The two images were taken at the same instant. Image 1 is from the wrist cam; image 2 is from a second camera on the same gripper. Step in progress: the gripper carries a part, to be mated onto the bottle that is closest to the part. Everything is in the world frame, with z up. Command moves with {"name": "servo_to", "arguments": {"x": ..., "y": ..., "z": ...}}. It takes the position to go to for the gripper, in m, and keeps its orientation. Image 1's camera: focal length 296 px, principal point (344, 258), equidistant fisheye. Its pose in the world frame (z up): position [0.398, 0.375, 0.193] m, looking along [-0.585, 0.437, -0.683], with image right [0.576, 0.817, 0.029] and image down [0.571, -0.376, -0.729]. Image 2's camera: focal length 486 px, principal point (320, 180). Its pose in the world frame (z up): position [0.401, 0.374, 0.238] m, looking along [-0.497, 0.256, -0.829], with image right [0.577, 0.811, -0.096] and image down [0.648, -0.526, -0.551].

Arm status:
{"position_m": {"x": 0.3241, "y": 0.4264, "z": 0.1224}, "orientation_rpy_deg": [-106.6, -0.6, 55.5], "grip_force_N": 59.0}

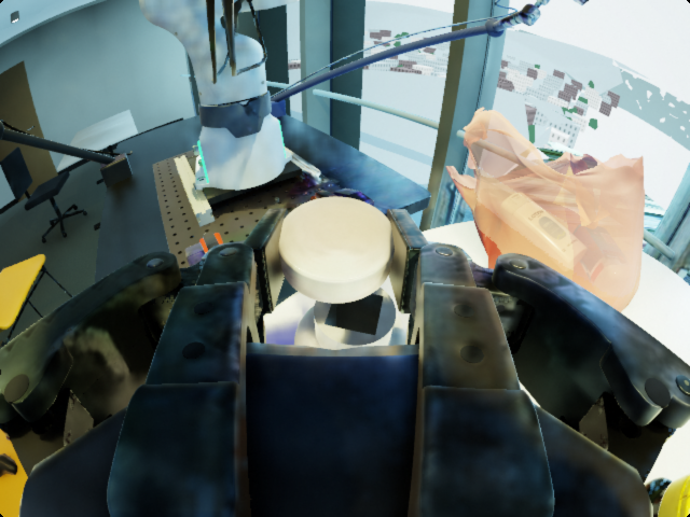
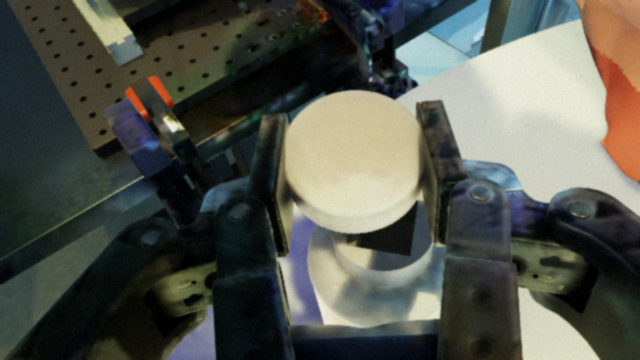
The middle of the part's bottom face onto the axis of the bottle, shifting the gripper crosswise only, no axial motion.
{"name": "servo_to", "arguments": {"x": 0.3312, "y": 0.4314, "z": 0.1224}}
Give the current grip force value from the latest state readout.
59.0 N
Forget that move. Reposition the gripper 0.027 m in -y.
{"name": "servo_to", "arguments": {"x": 0.3241, "y": 0.3994, "z": 0.1224}}
